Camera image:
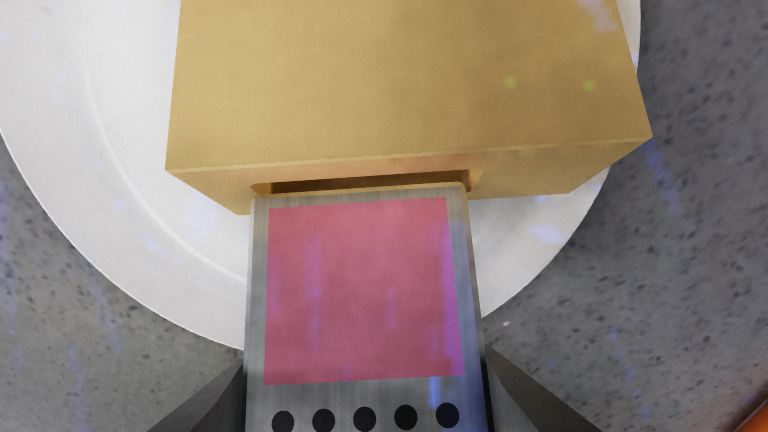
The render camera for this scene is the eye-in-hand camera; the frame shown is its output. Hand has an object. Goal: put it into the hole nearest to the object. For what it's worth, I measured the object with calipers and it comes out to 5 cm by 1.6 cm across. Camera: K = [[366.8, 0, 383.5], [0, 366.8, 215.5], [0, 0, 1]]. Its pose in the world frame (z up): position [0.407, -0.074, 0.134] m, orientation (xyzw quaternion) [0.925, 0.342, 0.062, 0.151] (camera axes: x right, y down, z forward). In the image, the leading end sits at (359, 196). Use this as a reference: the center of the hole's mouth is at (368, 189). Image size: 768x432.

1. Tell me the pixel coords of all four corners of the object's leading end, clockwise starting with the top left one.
(248, 193), (465, 178), (455, 199), (271, 211)

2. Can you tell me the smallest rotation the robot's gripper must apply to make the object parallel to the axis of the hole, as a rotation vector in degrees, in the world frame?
[0, 1, 0]

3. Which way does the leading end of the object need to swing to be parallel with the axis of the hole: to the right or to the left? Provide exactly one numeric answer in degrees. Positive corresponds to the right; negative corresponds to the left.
0

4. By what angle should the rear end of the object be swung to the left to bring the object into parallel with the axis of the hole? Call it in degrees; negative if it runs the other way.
0

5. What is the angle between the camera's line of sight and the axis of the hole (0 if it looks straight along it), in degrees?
71 deg

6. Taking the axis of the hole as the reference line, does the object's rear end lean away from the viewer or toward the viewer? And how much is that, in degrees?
Toward, 1 deg

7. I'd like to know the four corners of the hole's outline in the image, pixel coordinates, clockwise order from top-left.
(246, 184), (486, 167), (469, 193), (272, 206)

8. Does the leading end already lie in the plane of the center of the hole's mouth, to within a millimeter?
Yes

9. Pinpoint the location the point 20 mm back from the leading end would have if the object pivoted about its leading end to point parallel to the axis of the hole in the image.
(363, 277)

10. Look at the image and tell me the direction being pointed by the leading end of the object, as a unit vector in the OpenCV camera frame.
[-0.05, -0.96, 0.26]

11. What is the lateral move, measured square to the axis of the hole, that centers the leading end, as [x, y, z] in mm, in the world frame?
[0.0, 3.5, 3.8]

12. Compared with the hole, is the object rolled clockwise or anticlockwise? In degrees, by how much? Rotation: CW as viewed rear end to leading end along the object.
Anticlockwise, 1 deg

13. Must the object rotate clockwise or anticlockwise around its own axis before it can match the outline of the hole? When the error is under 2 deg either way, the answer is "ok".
ok

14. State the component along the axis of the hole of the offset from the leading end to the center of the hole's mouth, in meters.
0.000 m

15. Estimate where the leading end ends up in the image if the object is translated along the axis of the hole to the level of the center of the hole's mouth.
(359, 195)

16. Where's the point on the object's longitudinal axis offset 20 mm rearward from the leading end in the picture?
(363, 277)

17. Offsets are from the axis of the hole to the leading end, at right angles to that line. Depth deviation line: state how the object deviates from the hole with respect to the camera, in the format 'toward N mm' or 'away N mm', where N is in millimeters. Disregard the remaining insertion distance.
away 5 mm

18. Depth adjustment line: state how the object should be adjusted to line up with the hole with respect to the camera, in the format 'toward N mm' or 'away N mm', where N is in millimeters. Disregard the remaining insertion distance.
toward 5 mm
